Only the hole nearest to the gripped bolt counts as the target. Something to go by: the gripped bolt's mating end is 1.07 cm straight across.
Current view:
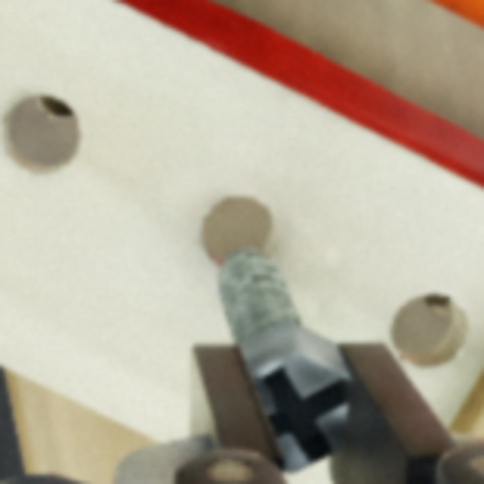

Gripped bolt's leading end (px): (243, 264)
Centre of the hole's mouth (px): (240, 234)
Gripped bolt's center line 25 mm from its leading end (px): (265, 328)
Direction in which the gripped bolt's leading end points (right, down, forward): [-0.04, -0.41, 0.91]
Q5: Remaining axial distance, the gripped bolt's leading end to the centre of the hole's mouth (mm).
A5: Hard to tell from nearly end-on: probably 7 to 30 mm. A look from the side would settle it.
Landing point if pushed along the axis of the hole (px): (238, 252)
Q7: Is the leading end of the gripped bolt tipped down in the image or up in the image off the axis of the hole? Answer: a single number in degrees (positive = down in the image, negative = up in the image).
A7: -12
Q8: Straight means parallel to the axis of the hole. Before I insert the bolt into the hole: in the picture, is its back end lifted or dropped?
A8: Dropped
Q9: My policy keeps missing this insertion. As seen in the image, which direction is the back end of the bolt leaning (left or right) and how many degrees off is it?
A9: Right, 3 degrees
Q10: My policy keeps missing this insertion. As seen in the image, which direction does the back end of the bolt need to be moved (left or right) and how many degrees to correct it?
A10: Left, 3 degrees
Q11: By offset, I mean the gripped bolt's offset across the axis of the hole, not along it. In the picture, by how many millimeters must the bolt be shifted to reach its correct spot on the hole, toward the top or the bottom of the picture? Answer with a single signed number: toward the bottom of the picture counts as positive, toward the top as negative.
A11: -3.4 mm
